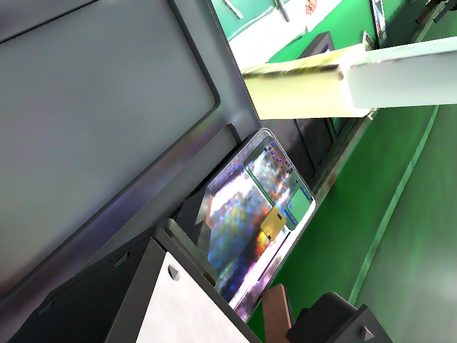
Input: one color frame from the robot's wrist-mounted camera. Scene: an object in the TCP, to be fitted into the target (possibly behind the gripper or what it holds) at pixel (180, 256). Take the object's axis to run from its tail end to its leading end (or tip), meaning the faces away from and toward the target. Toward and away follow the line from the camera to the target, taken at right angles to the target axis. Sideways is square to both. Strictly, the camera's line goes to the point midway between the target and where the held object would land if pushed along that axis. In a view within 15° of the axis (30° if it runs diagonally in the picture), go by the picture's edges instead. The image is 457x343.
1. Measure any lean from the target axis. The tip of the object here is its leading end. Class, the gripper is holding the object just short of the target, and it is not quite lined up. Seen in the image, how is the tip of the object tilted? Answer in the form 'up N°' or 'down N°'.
down 6°

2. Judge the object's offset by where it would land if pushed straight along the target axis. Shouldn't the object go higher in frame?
No

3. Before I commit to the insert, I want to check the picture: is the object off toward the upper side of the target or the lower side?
It's off toward the upper side in the picture.

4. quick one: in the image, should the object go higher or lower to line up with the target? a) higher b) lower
b

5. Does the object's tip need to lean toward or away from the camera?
It needs to lean toward the camera.

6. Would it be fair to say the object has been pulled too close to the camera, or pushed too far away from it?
pushed
